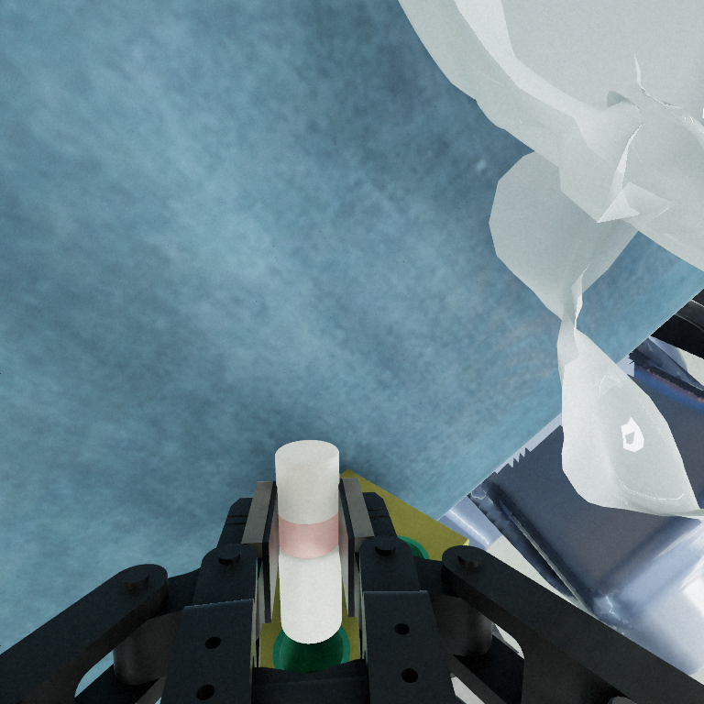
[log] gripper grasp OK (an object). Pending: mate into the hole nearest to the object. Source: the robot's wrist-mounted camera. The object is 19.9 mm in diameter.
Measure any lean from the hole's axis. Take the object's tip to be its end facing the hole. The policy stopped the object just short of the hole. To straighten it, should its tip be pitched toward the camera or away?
Its tip should be pitched away from the camera.
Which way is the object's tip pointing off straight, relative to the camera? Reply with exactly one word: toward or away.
toward
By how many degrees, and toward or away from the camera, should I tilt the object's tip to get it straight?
14 degrees, away from the camera.
